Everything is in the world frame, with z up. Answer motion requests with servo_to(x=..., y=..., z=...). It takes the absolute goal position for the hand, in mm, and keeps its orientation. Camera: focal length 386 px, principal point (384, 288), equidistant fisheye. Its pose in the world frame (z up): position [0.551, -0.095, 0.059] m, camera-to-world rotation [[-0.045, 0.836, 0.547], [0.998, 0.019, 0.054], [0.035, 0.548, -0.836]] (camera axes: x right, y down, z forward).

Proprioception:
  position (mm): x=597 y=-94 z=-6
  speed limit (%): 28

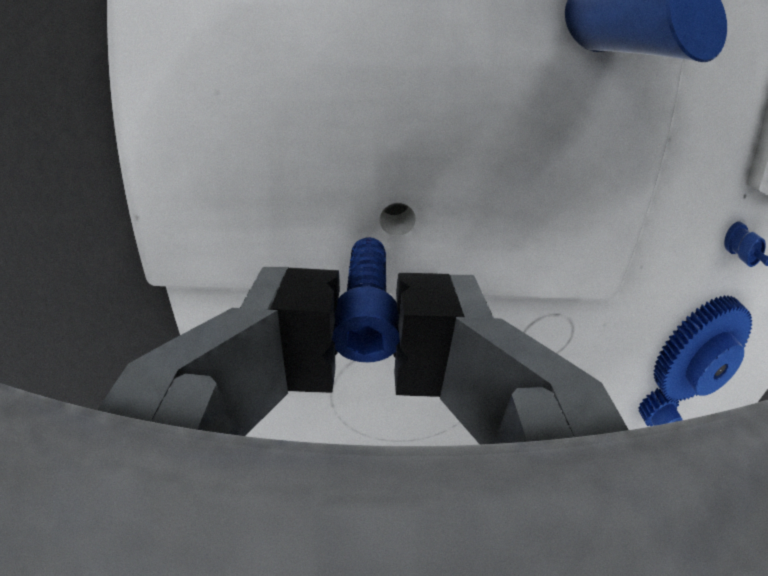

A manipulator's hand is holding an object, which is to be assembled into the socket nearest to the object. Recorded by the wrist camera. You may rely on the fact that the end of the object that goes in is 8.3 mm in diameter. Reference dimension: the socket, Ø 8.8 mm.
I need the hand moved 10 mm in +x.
servo_to(x=607, y=-94, z=-6)
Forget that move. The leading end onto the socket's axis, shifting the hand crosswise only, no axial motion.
servo_to(x=592, y=-87, z=-6)
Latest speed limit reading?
28%
